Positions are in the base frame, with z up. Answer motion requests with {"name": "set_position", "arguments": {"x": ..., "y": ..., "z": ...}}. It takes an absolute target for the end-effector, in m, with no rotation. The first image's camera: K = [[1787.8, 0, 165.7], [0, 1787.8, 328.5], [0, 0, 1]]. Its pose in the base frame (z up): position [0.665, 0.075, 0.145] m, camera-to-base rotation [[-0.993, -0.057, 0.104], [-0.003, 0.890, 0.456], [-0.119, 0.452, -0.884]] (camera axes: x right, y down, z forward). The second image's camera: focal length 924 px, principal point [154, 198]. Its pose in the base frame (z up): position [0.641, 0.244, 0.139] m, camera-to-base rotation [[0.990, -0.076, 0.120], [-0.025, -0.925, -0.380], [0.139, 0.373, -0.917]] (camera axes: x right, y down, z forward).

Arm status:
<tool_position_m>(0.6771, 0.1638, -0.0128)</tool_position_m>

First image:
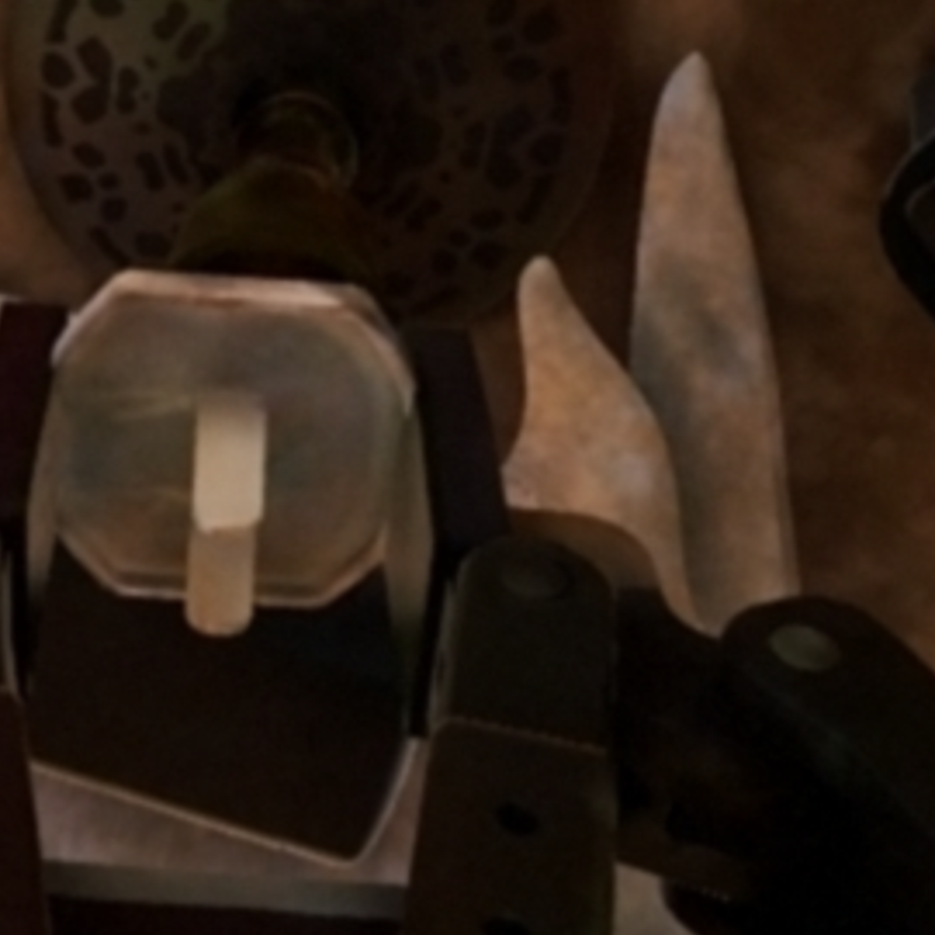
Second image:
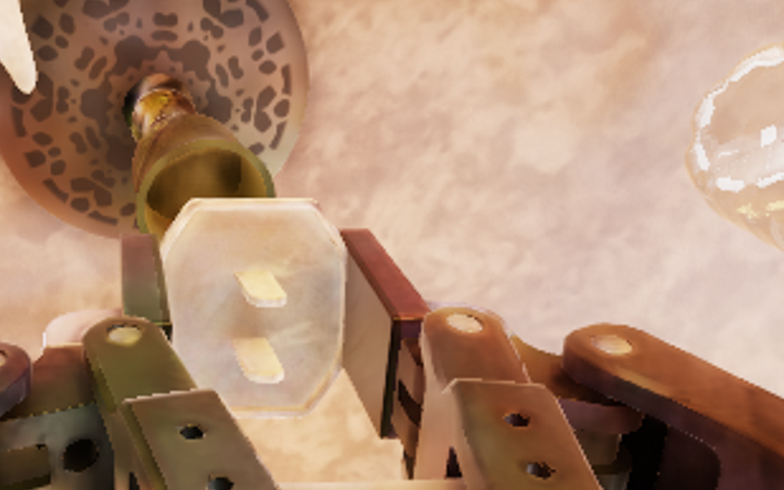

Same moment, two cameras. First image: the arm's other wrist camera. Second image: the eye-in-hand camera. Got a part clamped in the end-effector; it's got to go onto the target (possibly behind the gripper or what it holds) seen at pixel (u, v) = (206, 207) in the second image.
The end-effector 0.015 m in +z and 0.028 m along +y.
{"name": "set_position", "arguments": {"x": 0.6771, "y": 0.1918, "z": 0.0022}}
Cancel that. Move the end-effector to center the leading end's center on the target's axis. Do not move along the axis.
{"name": "set_position", "arguments": {"x": 0.6756, "y": 0.1703, "z": -0.0128}}
